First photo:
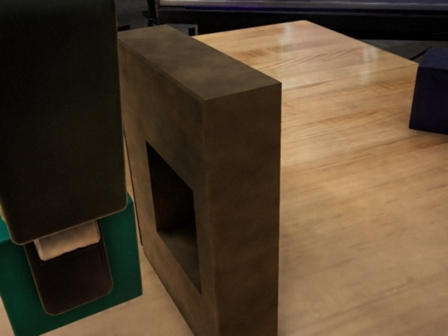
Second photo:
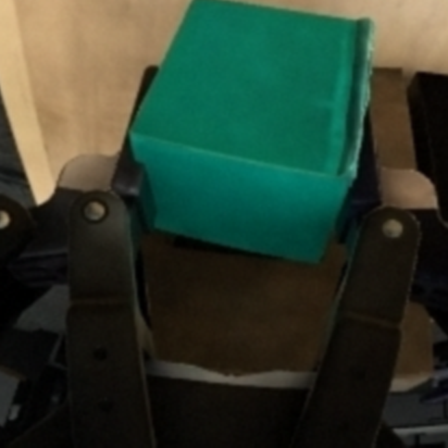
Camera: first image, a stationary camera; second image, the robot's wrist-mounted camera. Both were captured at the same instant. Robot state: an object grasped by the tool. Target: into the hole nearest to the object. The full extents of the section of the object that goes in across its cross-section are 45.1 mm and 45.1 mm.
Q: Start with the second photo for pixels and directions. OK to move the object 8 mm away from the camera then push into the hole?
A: Not yet. Twist the object 8° counterclockwise, as seen from its back end. Then make that move, and slide it straight in.
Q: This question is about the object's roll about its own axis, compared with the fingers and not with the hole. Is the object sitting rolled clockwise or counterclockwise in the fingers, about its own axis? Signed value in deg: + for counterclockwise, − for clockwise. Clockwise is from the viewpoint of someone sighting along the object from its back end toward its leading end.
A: -10
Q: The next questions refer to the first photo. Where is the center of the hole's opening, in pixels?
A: [172, 214]
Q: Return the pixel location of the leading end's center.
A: [117, 213]
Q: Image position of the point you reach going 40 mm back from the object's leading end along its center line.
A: [3, 248]
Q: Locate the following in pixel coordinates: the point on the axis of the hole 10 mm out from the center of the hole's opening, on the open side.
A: [148, 222]
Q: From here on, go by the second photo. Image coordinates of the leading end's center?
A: [255, 177]
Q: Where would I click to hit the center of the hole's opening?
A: [252, 188]
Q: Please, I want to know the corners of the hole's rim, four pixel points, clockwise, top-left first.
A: [189, 122], [327, 134], [326, 261], [163, 245]
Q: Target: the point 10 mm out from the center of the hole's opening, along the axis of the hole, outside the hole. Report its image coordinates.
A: [254, 172]
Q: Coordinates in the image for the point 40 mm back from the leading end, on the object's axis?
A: [262, 86]
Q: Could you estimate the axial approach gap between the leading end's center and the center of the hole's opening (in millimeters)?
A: 21 mm
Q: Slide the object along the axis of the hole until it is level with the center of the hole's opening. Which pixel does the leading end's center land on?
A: [251, 210]
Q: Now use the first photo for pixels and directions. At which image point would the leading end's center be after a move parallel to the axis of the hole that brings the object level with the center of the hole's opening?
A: [169, 197]
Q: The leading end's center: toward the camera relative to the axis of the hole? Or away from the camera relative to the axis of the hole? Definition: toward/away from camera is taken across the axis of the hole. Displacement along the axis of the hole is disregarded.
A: toward
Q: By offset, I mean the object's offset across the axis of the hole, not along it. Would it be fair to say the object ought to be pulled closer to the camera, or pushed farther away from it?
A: pushed
